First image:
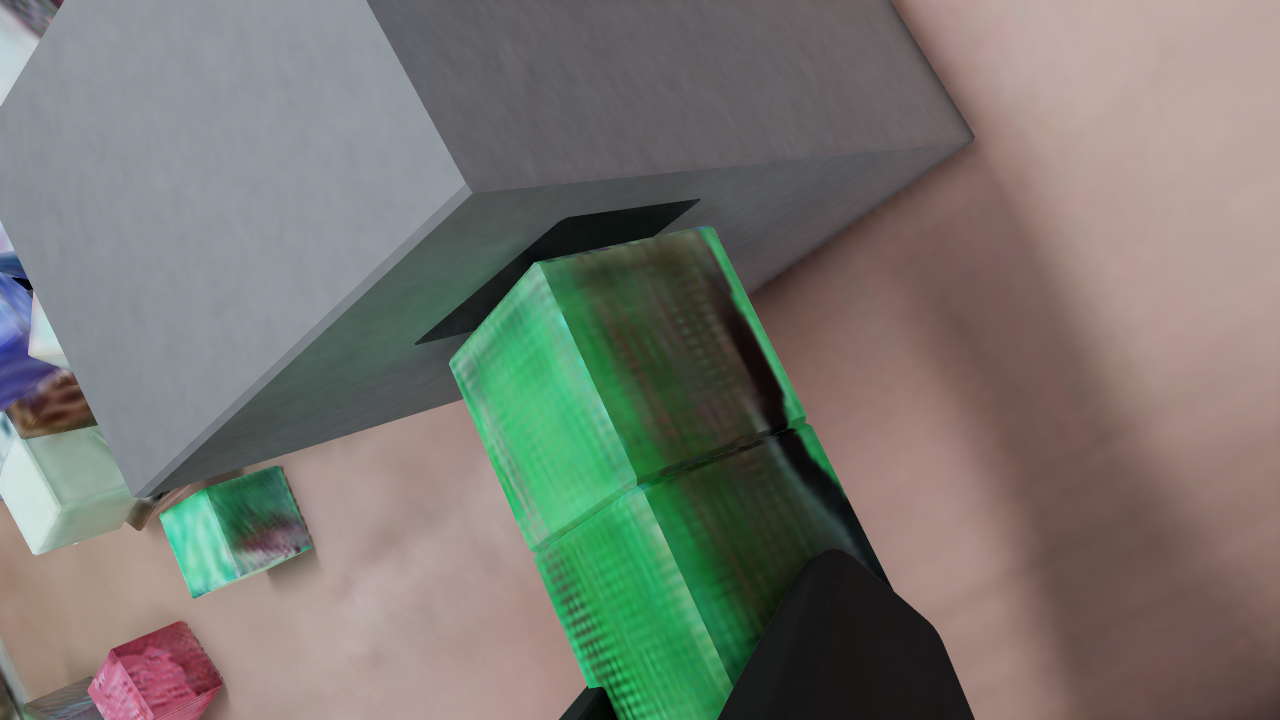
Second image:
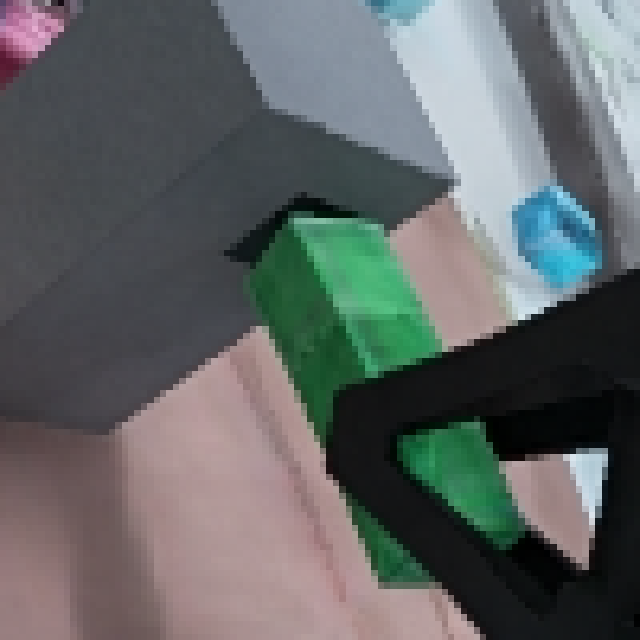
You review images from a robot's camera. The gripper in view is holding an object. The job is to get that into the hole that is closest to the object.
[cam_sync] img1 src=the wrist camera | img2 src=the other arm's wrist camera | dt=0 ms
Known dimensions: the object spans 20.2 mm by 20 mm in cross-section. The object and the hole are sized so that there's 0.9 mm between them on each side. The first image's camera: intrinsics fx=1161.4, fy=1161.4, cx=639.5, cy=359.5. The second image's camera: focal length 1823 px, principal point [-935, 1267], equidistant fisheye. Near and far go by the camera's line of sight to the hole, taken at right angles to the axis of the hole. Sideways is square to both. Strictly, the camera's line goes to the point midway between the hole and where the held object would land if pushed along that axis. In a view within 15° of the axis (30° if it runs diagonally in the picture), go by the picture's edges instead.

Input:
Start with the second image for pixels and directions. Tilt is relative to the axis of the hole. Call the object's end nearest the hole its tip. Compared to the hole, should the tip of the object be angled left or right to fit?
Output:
Right.
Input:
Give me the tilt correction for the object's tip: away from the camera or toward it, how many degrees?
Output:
Toward the camera, 4°
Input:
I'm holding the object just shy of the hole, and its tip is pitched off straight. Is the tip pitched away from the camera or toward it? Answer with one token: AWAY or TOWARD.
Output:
AWAY
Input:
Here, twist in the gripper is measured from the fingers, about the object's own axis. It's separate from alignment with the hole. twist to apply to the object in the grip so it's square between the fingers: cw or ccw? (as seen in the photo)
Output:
cw
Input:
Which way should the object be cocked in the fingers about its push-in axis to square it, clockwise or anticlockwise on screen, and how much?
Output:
clockwise, 18°
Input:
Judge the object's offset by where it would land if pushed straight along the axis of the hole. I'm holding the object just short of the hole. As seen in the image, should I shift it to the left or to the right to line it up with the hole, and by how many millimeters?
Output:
To the left, 0.8 mm
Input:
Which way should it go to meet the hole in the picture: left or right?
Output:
Left
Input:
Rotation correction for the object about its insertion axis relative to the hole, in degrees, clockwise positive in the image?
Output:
+17
